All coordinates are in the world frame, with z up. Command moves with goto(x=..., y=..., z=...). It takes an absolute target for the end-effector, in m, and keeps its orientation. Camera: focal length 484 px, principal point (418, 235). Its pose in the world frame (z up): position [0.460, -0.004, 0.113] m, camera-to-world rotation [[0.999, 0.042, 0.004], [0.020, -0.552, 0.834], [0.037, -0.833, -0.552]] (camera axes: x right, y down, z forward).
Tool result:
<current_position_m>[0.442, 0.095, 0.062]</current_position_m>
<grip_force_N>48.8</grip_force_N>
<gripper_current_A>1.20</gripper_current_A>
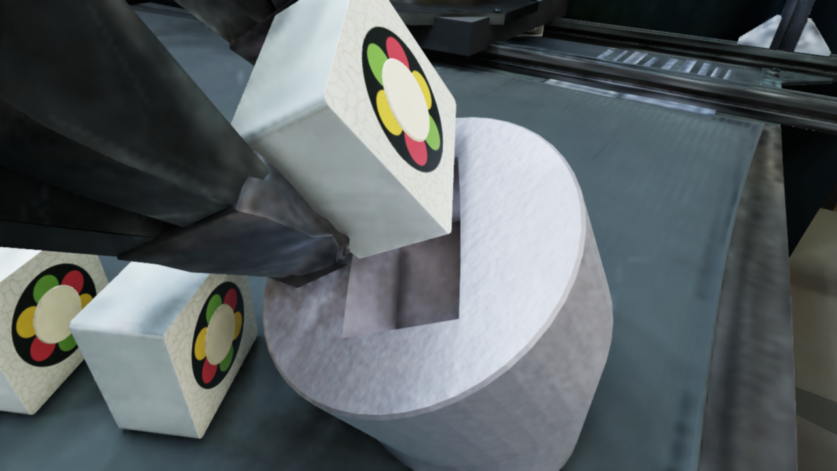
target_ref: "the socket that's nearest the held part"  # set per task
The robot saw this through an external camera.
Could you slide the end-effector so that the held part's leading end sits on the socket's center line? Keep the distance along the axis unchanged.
goto(x=0.439, y=0.083, z=0.056)
